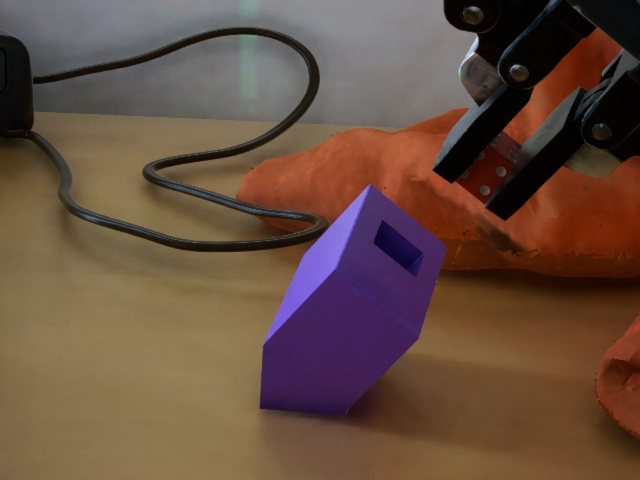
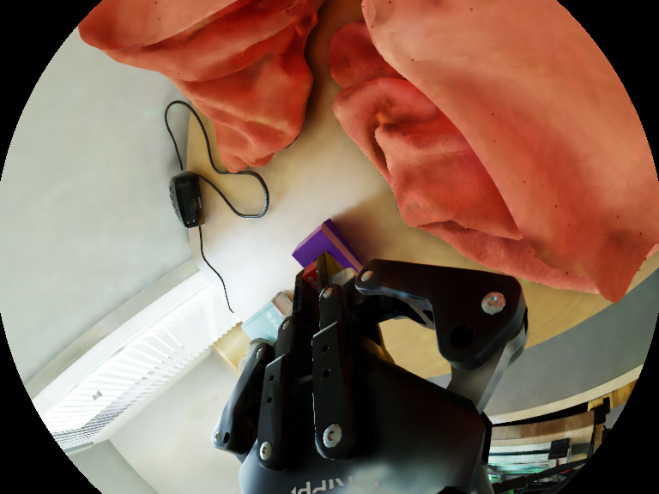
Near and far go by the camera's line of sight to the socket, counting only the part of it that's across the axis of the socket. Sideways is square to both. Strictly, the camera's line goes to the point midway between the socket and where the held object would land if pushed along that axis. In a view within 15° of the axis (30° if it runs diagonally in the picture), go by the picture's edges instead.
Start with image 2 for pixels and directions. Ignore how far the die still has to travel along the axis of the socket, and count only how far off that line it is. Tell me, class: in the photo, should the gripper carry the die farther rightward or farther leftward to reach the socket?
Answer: It should carry it farther rightward.
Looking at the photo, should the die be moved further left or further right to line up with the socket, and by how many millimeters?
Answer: Further right, 2 mm
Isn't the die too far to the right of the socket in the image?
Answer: No
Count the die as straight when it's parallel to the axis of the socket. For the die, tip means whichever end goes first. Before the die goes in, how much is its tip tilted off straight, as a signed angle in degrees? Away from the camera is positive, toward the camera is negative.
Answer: -4°
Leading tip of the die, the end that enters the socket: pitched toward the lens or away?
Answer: Toward the lens
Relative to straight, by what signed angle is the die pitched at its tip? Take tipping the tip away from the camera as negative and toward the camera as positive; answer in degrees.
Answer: +4°
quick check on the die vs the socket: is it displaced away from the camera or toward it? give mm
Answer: toward the camera, 5 mm
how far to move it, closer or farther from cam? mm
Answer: farther, 5 mm
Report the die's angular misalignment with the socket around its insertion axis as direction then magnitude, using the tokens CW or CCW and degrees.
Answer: CW 5
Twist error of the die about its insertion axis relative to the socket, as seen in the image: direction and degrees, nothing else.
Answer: clockwise 5°
